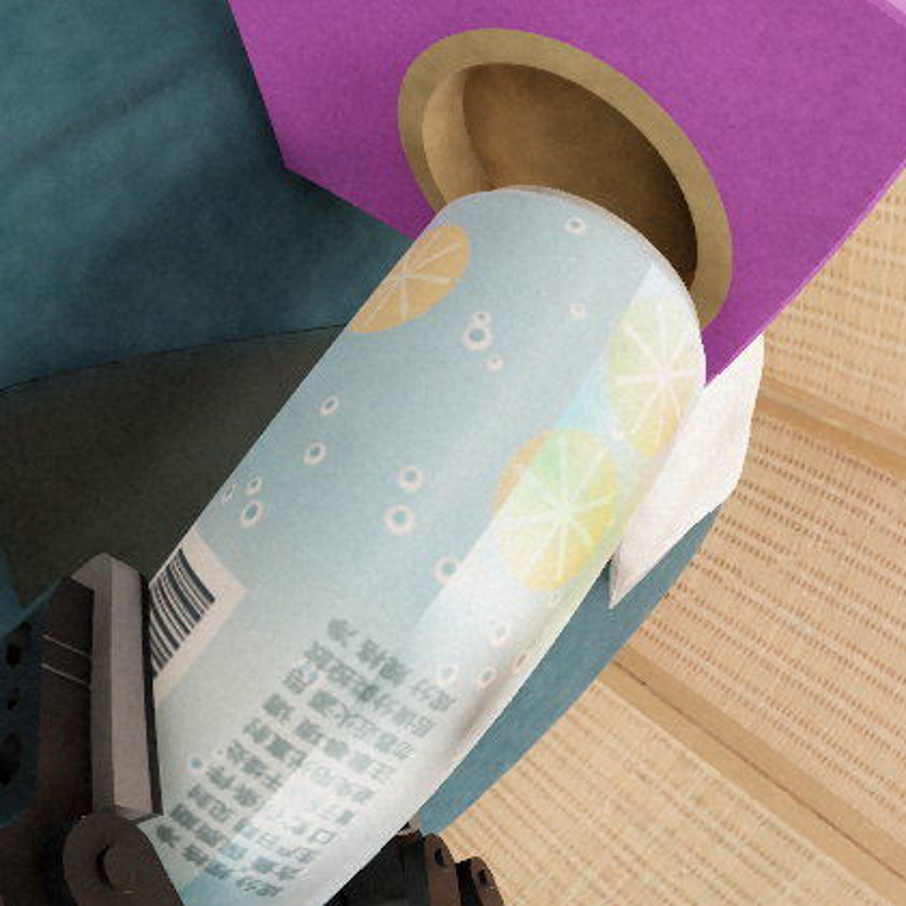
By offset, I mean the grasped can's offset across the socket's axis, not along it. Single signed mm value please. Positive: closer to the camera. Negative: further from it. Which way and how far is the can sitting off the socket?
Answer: 1.2

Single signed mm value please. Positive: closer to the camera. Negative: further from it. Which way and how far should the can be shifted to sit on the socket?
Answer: -1.2

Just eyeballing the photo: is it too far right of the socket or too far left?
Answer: It's too far right.

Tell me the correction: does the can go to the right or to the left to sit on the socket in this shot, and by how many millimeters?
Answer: To the left, 14.3 millimeters

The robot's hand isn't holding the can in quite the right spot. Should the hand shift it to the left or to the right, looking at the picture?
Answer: It should shift it to the left.

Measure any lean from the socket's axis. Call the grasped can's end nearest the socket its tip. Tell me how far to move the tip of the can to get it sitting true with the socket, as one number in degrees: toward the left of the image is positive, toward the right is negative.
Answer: -4°

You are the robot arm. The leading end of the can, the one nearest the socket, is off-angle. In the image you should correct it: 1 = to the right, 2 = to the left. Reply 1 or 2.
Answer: 1
